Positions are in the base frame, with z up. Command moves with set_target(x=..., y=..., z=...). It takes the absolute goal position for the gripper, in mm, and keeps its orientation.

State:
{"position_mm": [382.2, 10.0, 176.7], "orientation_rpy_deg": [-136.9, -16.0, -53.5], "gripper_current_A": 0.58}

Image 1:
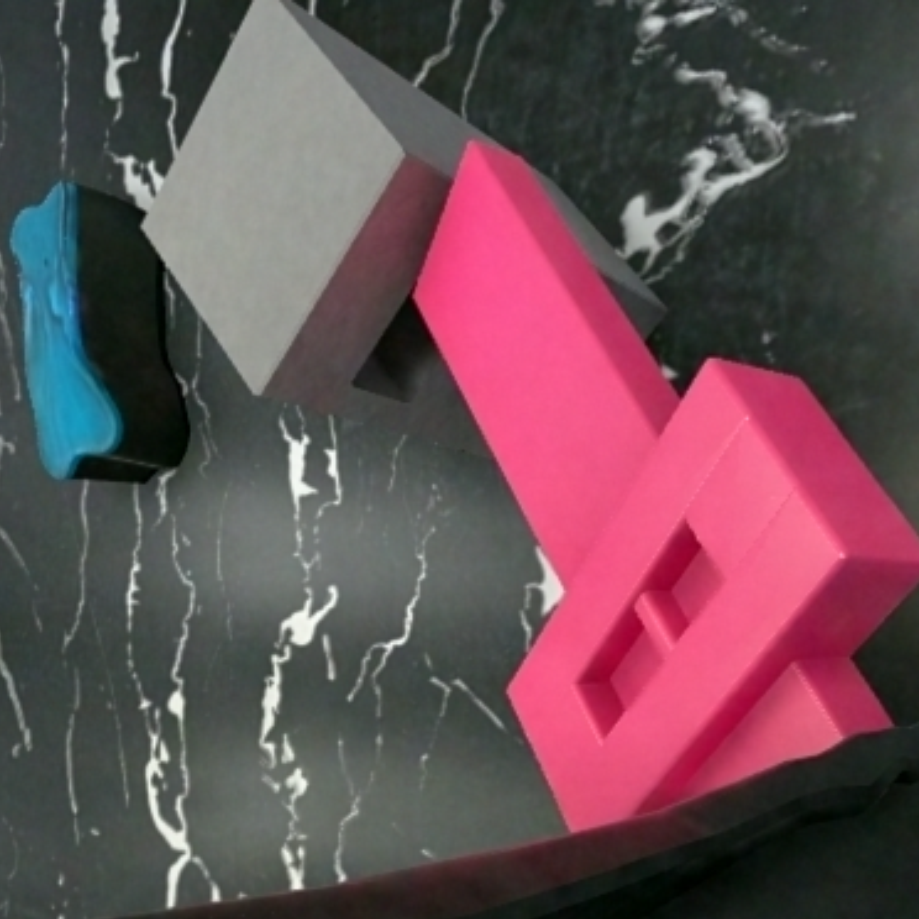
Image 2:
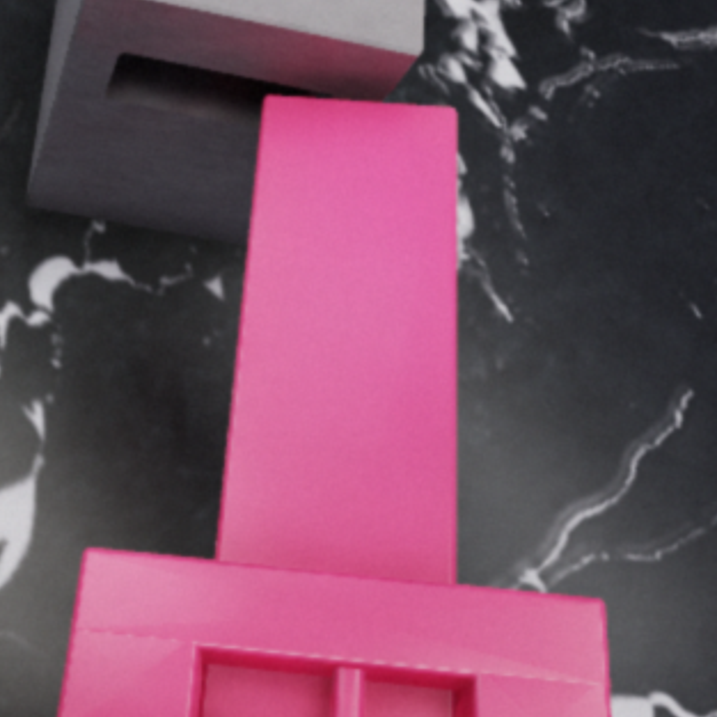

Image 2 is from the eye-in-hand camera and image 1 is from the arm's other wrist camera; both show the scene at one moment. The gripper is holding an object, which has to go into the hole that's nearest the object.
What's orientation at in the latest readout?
[-136.9, -16.0, -53.5]
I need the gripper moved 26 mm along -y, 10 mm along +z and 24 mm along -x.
set_target(x=358.2, y=-16.0, z=186.7)
